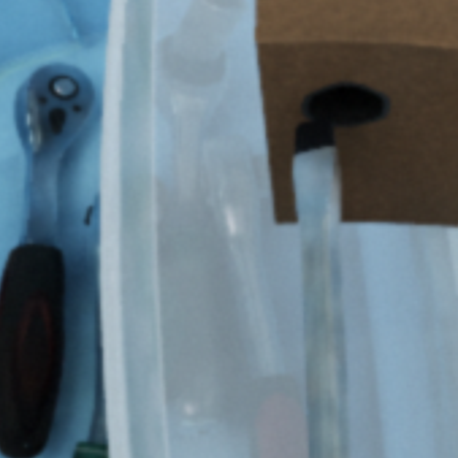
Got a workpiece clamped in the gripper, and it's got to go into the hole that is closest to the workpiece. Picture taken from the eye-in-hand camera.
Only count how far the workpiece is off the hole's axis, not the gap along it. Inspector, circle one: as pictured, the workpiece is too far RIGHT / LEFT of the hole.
Left
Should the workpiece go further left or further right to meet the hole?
right
